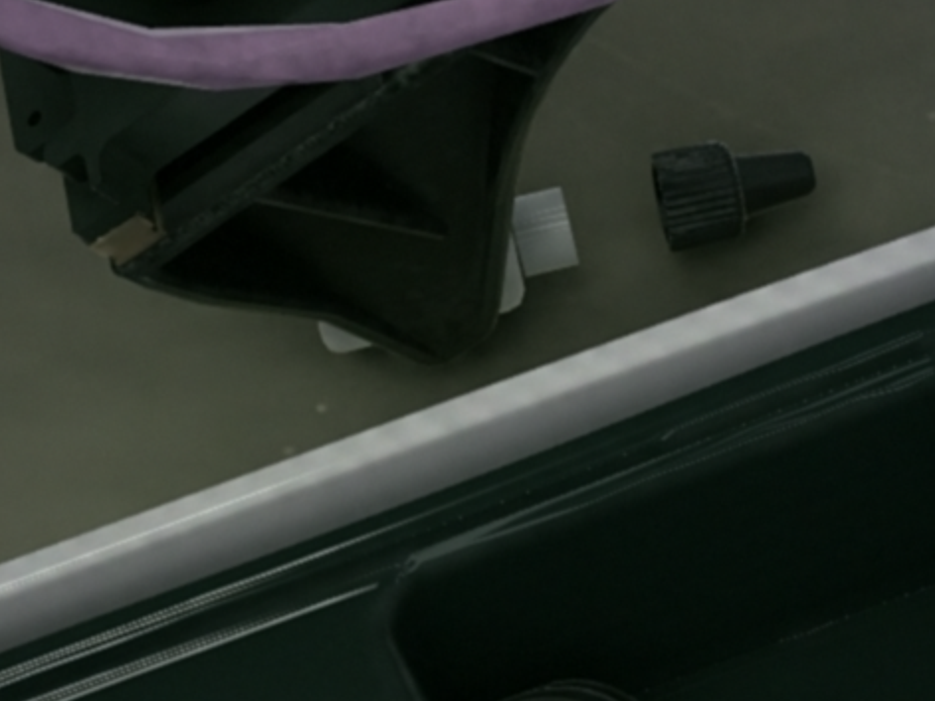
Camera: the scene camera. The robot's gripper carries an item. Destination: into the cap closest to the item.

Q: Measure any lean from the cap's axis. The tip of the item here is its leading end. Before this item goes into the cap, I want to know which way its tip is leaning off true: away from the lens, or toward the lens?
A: Toward the lens

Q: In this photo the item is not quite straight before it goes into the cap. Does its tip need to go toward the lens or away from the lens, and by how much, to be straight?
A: Away from the lens, 4°
